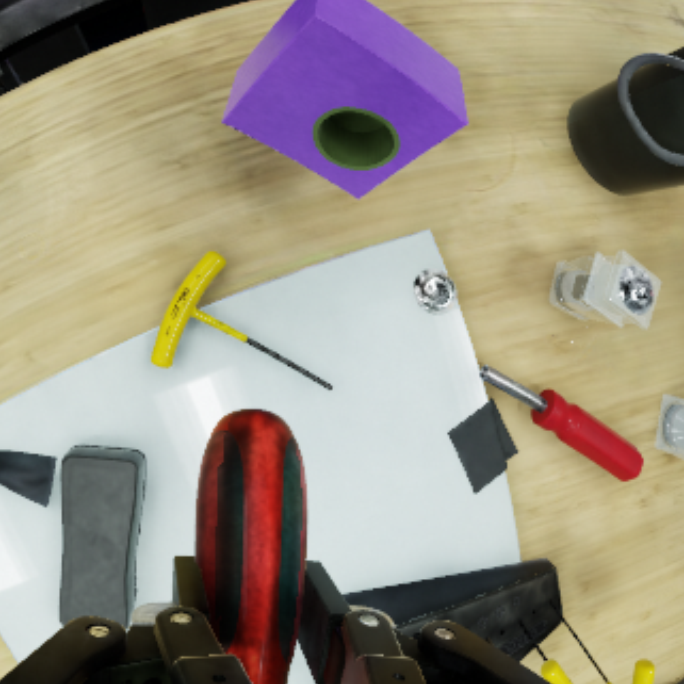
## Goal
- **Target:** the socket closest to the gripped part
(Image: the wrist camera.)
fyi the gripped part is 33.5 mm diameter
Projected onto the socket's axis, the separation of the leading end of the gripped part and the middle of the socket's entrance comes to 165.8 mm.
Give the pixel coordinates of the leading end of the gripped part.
(252, 415)
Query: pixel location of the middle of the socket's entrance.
(355, 139)
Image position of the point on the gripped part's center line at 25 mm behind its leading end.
(252, 491)
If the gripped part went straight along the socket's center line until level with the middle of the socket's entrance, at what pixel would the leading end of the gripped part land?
(305, 103)
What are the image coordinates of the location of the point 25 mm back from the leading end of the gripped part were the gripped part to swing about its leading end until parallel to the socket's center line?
(237, 489)
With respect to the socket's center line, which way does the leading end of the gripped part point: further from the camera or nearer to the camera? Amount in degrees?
Further, 1 deg
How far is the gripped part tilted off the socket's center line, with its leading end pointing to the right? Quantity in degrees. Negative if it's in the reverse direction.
-10
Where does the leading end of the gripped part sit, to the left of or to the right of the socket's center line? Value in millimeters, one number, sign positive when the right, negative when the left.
-24.2
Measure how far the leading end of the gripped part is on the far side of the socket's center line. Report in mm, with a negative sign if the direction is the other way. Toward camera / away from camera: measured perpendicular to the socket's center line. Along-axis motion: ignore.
-18.3
